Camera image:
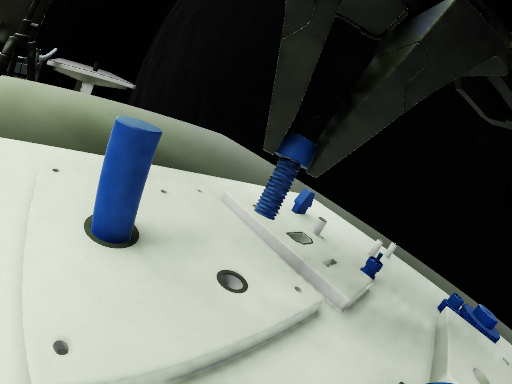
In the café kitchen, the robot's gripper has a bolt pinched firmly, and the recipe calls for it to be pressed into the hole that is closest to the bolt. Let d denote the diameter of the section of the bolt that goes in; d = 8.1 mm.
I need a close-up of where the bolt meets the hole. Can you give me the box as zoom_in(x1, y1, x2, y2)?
zoom_in(130, 60, 380, 310)
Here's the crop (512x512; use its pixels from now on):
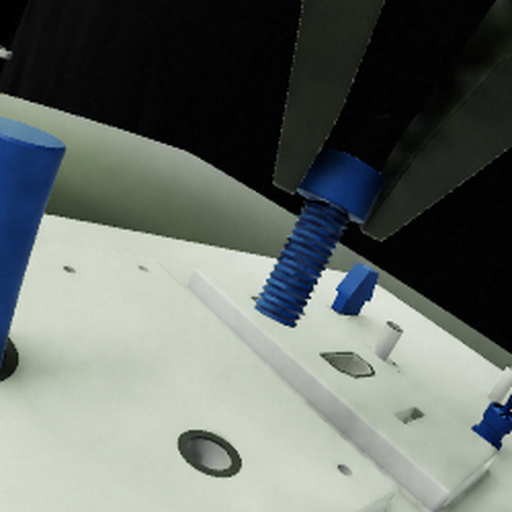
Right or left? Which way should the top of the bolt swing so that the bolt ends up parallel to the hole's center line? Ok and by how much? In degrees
0°
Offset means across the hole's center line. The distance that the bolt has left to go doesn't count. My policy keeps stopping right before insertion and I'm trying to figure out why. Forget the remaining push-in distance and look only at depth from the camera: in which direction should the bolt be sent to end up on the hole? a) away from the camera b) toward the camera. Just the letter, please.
b
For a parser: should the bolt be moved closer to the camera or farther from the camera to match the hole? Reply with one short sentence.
It should be moved closer to the camera.
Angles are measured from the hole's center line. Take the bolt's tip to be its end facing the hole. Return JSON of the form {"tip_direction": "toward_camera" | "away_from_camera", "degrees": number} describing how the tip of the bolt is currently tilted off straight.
{"tip_direction": "toward_camera", "degrees": 11}
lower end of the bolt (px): (273, 316)
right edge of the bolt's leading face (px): (295, 327)
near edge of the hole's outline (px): (203, 465)
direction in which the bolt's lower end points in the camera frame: [-0.45, 0.89, 0.07]
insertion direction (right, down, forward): [-0.42, 0.87, 0.25]
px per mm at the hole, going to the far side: 3.2
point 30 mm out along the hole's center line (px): (283, 315)
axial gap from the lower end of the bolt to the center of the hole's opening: 28.0 mm
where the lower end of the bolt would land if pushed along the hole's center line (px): (208, 441)
